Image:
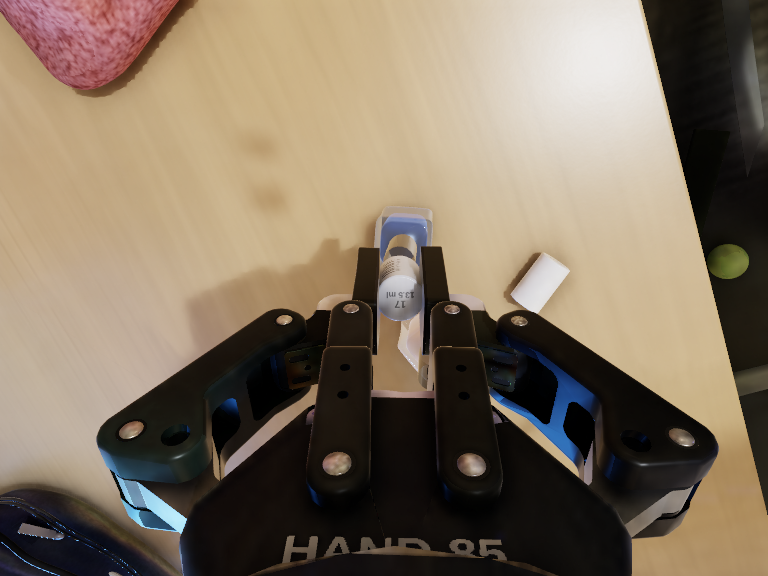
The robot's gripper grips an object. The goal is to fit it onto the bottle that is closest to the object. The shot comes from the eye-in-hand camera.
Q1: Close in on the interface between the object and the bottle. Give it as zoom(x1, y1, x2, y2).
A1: zoom(350, 220, 450, 320)
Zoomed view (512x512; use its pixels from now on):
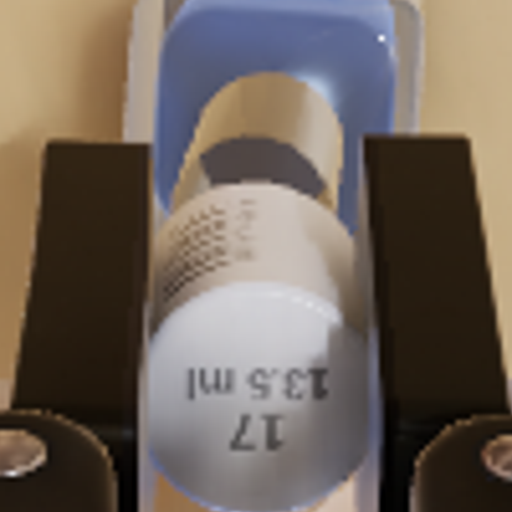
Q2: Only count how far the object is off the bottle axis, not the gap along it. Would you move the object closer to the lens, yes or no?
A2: Yes
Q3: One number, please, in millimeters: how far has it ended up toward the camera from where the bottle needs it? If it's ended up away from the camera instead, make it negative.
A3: -3 mm
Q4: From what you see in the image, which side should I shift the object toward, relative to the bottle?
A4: The left
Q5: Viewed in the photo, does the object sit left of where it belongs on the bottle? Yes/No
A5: No
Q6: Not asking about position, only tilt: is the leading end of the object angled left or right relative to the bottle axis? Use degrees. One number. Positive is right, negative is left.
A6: -4.0
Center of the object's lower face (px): (252, 291)
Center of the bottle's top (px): (251, 214)
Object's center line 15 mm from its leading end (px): (254, 348)
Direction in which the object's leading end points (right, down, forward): [0.02, -0.29, 0.96]
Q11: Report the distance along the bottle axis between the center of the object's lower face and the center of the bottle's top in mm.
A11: Unclear from nearly end-on: roughly 0 to 17 mm. A side view would help.
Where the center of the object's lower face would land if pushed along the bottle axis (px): (261, 251)
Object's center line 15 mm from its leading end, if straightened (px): (239, 349)
